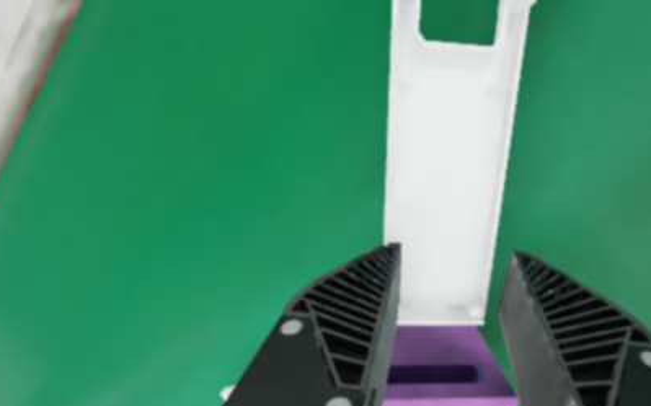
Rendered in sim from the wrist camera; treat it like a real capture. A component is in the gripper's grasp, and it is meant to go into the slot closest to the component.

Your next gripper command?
It's lined up and straight, so push it straight in.
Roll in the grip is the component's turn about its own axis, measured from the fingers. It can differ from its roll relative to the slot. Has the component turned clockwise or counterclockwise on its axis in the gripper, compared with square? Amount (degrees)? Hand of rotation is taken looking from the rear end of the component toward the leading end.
11° counterclockwise
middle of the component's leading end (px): [433, 318]
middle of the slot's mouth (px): [428, 374]
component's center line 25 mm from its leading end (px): [439, 252]
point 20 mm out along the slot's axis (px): [432, 327]
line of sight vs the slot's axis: 54°
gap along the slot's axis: 24 mm
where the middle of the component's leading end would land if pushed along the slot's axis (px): [428, 374]
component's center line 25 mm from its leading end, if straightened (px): [438, 252]
